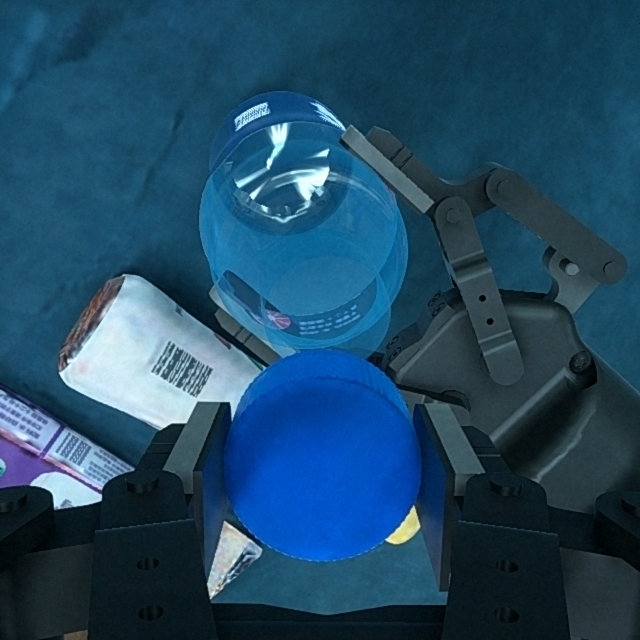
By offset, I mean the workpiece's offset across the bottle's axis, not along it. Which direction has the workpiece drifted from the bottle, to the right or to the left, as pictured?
It has drifted to the left.
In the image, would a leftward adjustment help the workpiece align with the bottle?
No
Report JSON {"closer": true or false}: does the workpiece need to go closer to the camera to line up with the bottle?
{"closer": true}
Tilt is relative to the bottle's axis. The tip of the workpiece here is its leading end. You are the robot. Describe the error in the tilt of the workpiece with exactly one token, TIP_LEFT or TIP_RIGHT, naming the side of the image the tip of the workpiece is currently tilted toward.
TIP_RIGHT
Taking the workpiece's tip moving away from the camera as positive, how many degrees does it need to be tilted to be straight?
-14°
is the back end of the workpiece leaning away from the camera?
no
